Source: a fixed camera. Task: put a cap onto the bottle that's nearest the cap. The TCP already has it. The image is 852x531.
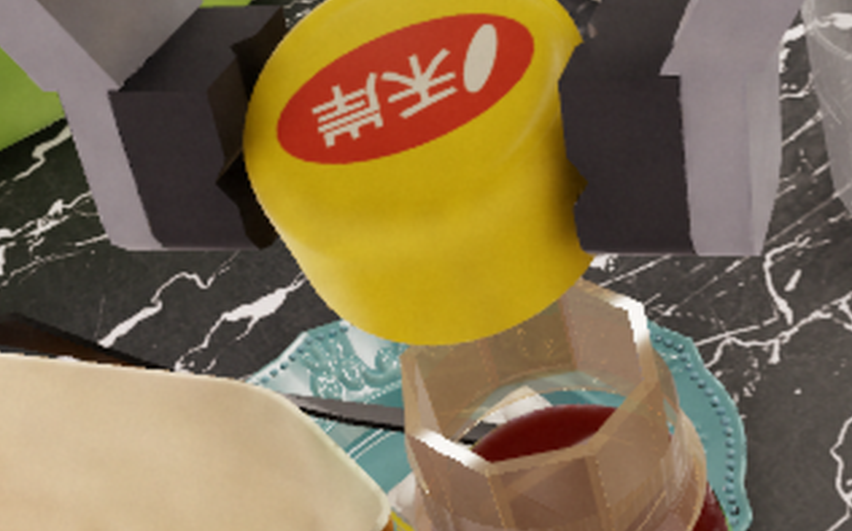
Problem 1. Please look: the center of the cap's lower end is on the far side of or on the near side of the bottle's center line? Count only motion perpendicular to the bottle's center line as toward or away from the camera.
Far side
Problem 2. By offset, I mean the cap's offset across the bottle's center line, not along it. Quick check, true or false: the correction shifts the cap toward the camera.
True
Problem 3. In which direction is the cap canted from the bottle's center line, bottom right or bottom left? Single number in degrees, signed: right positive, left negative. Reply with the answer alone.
+5.3
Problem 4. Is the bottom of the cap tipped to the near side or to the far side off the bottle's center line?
Far side
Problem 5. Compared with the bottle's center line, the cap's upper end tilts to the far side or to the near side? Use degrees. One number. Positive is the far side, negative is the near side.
-10.7
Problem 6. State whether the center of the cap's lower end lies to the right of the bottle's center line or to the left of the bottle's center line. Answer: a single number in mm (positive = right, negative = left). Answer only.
-1.9
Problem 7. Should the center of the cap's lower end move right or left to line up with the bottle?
Right
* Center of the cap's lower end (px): (457, 203)
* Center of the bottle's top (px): (525, 367)
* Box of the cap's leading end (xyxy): [301, 69, 621, 347]
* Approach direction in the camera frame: [0.23, 0.61, 0.76]
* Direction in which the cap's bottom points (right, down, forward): [0.28, 0.44, 0.85]
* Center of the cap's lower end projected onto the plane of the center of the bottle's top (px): (482, 288)
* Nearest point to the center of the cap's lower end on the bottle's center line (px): (501, 281)
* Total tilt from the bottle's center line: 11.9 degrees
